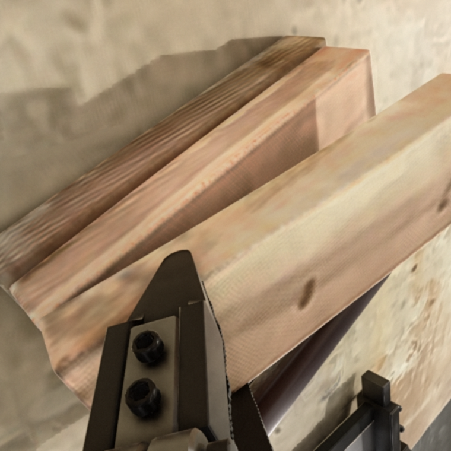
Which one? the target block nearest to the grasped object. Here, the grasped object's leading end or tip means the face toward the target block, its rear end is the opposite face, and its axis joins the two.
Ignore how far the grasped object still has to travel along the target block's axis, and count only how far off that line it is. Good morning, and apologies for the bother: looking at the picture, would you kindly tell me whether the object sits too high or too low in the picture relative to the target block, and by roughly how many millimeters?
Too low, by 1.0 mm
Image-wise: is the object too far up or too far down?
Too far down
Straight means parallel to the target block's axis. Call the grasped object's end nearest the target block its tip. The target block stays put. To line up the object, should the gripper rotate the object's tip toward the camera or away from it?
Rotate the tip 9.2° toward the camera.
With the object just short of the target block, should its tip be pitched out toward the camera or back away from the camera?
Out toward the camera
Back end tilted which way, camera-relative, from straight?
Toward the camera.
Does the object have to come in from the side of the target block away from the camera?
Yes
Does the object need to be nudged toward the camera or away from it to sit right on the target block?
Toward it
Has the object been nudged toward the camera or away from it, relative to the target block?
Away from it
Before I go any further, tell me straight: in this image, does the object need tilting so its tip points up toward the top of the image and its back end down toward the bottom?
No
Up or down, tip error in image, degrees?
Up 4.7°
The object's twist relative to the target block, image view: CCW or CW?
CW
